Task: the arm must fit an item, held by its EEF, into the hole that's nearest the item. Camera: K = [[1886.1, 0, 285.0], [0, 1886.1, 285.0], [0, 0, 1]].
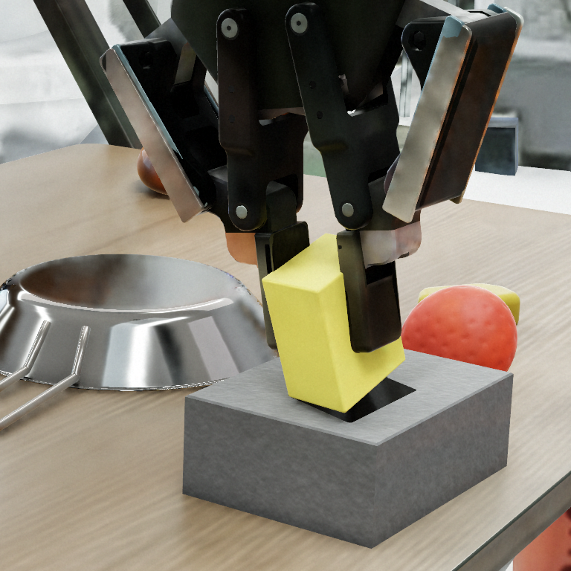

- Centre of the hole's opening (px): (352, 392)
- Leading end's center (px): (347, 378)
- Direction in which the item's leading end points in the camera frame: [0.21, 0.92, 0.32]
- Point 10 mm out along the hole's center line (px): (354, 362)
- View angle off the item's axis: 68 degrees
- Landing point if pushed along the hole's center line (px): (346, 397)
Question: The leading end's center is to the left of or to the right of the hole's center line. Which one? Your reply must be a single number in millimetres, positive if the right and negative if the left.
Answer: -2
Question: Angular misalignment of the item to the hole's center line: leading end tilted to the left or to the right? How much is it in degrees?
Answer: Right, 14 degrees
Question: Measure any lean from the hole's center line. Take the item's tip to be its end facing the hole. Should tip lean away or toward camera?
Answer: toward
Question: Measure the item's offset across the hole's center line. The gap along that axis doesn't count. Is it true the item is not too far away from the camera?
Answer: Yes
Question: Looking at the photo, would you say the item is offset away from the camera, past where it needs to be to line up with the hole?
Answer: No
